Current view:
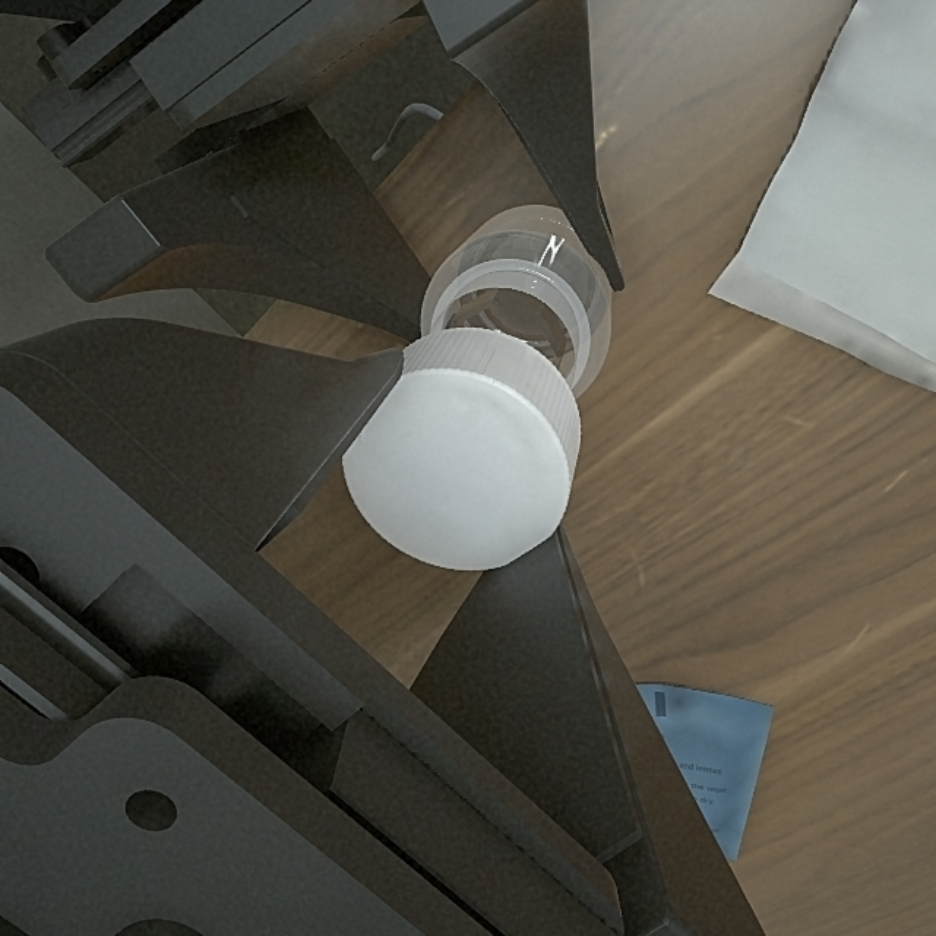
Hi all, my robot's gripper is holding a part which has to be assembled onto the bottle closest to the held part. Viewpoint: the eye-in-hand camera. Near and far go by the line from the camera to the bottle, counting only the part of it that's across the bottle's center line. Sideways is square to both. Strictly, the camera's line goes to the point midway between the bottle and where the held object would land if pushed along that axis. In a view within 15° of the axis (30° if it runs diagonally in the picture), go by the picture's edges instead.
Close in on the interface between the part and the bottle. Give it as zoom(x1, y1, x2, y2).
zoom(310, 220, 630, 540)
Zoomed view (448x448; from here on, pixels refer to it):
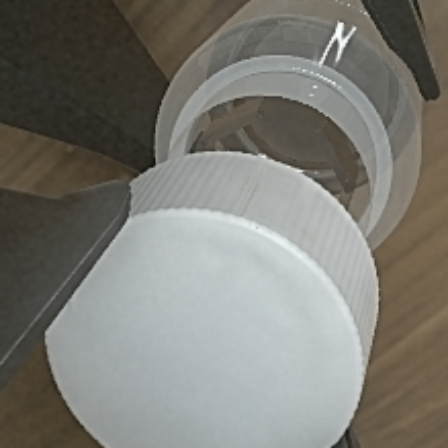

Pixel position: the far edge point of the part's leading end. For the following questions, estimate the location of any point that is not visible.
(184, 399)

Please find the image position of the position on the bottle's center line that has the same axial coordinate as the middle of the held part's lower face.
(232, 275)

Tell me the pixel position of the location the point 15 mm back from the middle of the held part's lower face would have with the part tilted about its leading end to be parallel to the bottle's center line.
(210, 340)

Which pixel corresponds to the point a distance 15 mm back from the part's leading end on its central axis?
(204, 349)

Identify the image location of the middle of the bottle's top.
(266, 197)

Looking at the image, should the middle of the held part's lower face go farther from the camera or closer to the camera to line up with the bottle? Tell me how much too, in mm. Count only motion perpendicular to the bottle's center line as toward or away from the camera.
Closer, 2 mm

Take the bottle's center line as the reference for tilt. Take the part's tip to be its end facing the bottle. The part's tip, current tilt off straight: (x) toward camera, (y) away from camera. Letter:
x

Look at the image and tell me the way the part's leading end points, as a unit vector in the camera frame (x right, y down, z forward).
[0.21, -0.50, 0.84]

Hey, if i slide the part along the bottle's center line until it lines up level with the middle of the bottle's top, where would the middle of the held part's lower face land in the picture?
(265, 209)

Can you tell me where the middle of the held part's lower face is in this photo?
(231, 290)

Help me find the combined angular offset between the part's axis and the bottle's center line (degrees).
5°
